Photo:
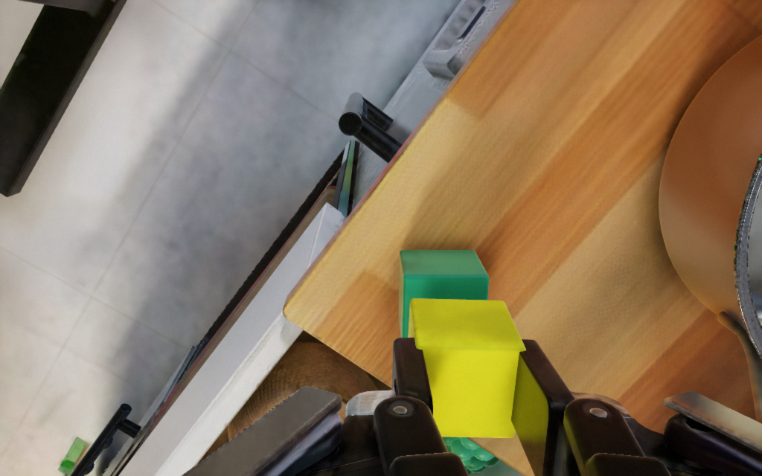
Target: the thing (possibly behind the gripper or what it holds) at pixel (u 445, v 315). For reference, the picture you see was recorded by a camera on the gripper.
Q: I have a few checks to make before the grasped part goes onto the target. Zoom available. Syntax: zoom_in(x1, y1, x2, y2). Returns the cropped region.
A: zoom_in(350, 240, 530, 420)
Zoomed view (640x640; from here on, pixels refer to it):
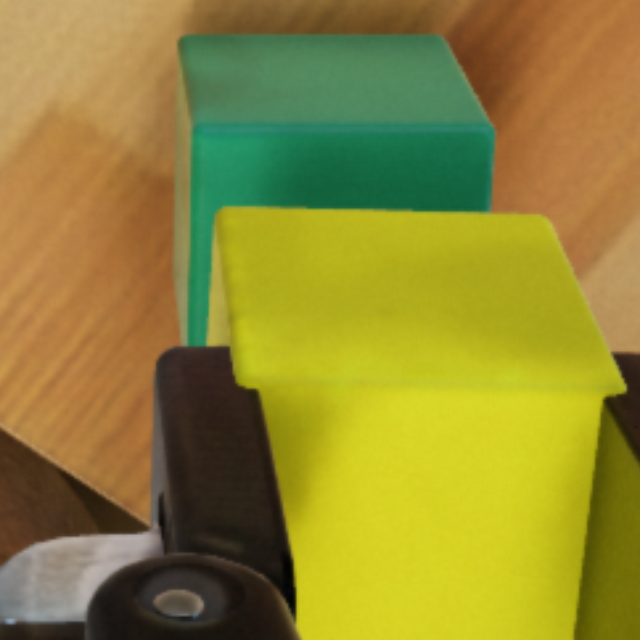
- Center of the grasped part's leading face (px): (369, 353)
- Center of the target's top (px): (340, 267)
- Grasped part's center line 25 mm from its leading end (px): (410, 517)
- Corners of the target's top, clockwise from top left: (194, 128), (497, 127), (479, 400), (188, 402)
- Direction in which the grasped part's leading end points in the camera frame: [-0.01, -0.35, 0.94]
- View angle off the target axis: 25.5°
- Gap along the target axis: 17.9 mm
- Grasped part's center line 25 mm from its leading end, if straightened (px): (414, 500)
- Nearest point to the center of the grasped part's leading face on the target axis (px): (365, 351)
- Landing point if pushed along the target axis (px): (343, 269)

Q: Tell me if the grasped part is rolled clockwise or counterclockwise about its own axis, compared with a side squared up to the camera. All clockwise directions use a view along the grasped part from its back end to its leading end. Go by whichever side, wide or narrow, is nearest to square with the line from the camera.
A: Clockwise

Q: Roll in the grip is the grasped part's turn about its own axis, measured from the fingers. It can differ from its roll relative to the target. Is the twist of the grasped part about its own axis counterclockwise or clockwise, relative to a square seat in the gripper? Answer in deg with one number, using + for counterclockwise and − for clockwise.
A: -0.3

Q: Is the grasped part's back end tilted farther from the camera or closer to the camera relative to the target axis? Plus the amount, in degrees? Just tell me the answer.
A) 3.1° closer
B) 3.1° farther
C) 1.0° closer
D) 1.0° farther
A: B

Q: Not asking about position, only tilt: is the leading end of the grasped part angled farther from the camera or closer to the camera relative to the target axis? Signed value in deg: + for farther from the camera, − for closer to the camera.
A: -3.1

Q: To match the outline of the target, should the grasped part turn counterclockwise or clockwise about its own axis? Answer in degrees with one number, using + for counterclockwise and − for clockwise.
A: 1.5

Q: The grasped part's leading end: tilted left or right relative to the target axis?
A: Right
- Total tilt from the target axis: 3.5°
